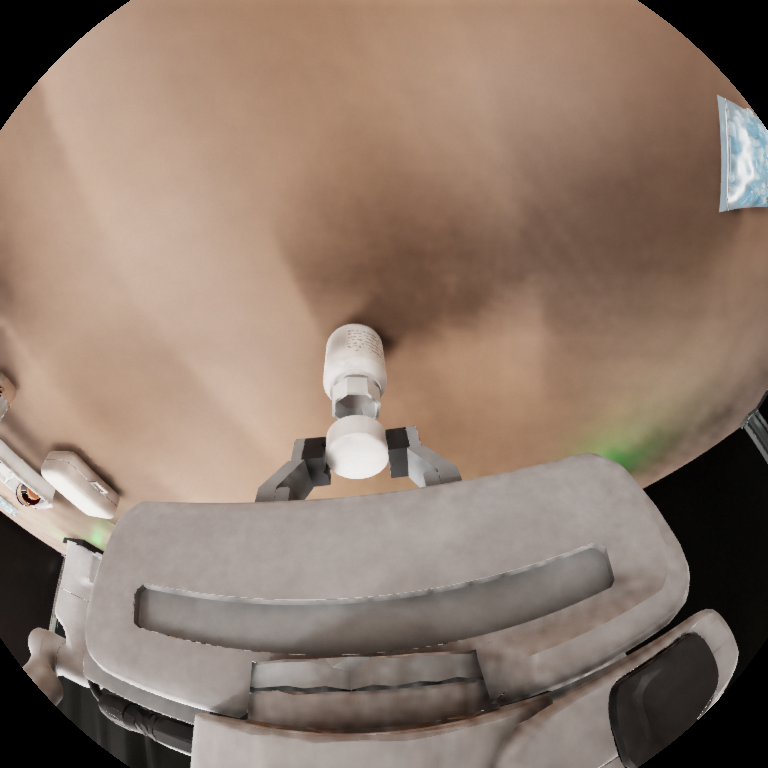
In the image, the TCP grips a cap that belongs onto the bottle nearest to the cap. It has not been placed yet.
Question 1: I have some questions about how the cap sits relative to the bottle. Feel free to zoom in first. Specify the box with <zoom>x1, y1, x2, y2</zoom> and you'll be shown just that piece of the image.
<zoom>310, 370, 420, 480</zoom>
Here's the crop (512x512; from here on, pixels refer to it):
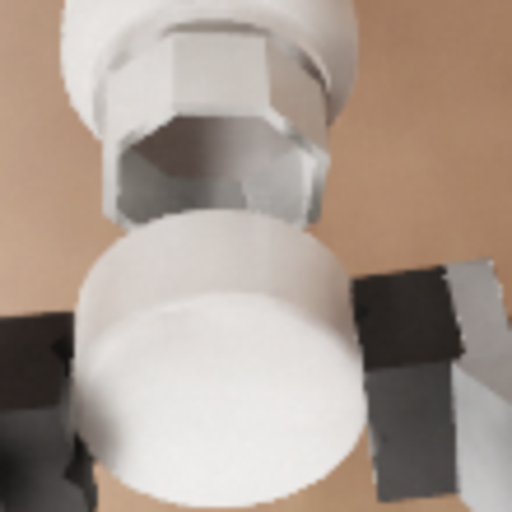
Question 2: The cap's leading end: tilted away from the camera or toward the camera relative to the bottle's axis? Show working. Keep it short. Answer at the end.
Leading end at (217, 318)
10 mm back along its center line: (220, 384)
If it were straight, that would be at (220, 395)
The difference has a component of 9.7 px toward the camera
At about 5.79 px/mm, that's 9.7 / 5.79 = 1.7 mm
Its back end leans asin(1.7 / 10) = 10° that way, so its leading end points away from the camera
So: Away
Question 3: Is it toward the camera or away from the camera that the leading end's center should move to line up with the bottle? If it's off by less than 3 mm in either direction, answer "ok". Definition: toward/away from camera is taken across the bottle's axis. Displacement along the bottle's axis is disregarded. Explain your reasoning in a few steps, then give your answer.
Leading end at (217, 318), bottle at (214, 186)
Gap along the axis ≈ 6.5 mm
Pushed straight on, it lands at (215, 271)
Its miss has a component of 85.0 px away from the camera
Scale that way ≈ 6.38 px/mm
Offset = 85.0 / 6.38 = 13.3 mm
So: Toward
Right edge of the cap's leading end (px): (357, 313)
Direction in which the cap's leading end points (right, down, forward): [-0.09, -0.53, 0.84]
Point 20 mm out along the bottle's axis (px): (219, 342)
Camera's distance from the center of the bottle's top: 15.0 cm
